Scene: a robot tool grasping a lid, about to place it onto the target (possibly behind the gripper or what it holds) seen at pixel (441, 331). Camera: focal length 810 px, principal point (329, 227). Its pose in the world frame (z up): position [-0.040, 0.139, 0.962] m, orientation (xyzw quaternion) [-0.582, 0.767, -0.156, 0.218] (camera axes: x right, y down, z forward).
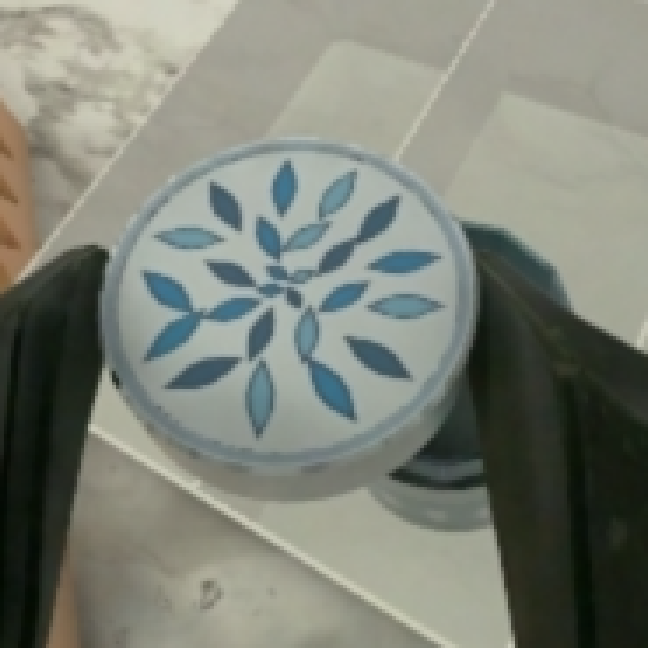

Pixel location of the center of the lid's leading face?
(294, 324)
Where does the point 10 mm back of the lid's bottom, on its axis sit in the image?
(289, 299)
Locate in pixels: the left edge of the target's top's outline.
(313, 365)
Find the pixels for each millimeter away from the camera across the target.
4.4
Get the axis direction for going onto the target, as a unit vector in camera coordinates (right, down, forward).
[0.15, 0.49, 0.86]
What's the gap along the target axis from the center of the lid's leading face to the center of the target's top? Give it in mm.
27.7 mm
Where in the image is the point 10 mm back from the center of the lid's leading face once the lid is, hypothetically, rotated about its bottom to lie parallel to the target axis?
(283, 302)
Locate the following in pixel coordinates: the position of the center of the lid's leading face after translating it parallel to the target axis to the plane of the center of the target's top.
(319, 375)
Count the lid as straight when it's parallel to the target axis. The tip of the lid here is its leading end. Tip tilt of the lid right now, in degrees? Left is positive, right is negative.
+6.2°
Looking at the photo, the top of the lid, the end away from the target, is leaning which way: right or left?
right
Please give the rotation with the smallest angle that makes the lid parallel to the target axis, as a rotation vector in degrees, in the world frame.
[-6, -2, 0]
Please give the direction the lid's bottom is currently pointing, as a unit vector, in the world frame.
[-0.03, 0.11, -0.99]
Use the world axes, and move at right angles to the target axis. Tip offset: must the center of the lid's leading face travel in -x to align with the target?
No
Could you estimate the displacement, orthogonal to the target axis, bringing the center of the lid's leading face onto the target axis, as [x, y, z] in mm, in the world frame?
[2.2, -27.7, 0.0]
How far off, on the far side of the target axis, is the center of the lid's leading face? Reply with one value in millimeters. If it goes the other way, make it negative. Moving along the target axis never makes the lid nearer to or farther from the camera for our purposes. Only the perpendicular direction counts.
-2.6
